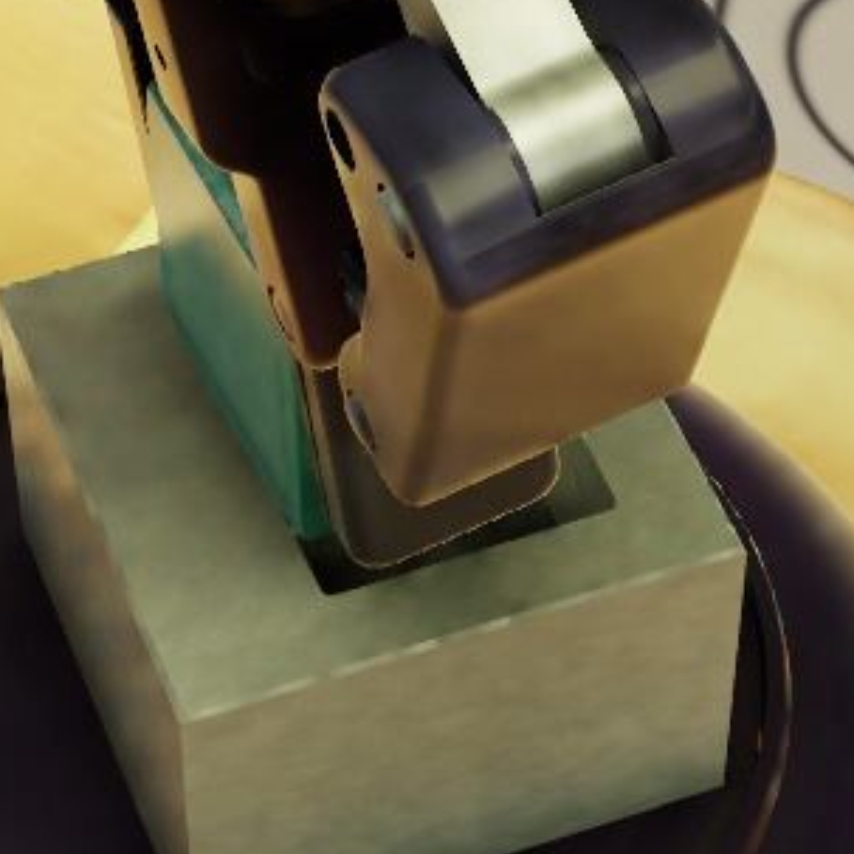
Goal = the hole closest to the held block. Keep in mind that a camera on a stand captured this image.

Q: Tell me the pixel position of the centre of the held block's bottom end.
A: [345, 381]
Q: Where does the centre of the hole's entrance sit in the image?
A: [400, 406]
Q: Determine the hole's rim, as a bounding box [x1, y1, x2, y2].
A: [189, 227, 620, 598]
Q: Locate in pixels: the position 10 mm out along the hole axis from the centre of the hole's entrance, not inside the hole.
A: [400, 341]
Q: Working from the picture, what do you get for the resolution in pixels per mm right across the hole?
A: 10.1
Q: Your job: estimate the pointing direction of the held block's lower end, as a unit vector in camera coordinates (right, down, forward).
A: [0.09, 0.60, 0.80]
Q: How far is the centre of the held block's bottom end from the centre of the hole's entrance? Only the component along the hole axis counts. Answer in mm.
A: 4 mm
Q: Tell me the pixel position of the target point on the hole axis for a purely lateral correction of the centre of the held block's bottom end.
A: [400, 380]
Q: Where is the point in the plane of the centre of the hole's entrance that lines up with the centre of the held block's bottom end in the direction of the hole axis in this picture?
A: [346, 407]
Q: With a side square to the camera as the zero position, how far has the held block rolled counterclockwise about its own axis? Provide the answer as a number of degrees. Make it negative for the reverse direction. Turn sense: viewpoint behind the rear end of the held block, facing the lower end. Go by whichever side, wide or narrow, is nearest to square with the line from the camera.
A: 21
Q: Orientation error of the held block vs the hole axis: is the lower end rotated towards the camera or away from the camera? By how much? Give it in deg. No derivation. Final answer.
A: away, 1°
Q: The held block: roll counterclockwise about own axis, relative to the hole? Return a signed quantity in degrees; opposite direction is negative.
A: 6
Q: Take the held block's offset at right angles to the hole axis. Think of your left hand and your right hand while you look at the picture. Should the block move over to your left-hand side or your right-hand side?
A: It should move over to the right-hand side.
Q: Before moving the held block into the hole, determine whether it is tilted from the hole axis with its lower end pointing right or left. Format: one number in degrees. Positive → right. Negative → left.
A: 3
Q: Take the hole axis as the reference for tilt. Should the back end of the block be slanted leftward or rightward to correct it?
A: It should be slanted rightward.
